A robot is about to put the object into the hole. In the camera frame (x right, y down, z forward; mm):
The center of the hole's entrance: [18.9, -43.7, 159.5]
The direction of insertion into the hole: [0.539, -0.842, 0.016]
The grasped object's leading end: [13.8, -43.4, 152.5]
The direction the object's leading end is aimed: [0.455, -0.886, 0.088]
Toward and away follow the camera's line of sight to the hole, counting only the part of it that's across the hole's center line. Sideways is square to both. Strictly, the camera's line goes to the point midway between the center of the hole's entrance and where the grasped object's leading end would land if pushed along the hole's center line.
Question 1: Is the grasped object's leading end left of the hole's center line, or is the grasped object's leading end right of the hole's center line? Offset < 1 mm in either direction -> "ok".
Left
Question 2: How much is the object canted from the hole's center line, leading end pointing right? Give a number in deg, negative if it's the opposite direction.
-5.1
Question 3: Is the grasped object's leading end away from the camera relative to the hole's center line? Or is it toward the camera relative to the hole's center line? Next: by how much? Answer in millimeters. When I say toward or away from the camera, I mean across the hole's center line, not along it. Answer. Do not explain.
6.7 mm toward
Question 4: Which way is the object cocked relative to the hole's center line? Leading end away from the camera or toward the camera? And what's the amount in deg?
4.4° away
